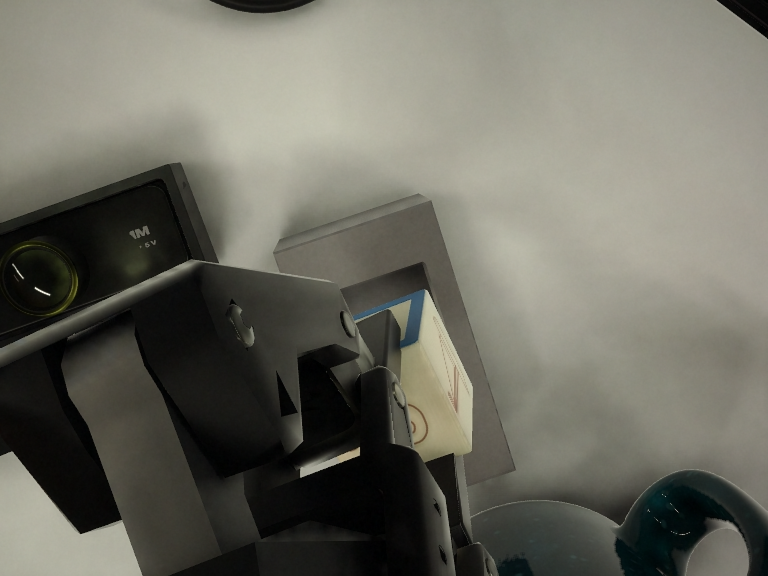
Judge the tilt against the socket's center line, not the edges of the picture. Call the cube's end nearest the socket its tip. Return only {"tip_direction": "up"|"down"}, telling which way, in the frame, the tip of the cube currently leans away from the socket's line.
{"tip_direction": "up"}

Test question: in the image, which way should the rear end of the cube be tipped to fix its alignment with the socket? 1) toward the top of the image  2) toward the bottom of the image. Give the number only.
1

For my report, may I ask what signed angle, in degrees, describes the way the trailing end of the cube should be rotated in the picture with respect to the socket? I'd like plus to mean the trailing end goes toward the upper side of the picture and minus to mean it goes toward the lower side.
+13°

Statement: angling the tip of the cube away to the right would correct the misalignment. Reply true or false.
false

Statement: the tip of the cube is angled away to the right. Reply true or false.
true

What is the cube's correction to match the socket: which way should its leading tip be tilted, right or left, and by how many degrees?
Left, 9 degrees

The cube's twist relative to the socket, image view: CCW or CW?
CCW

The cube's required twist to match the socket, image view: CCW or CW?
CW

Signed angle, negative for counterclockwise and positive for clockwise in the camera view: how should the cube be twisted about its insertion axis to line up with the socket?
6°
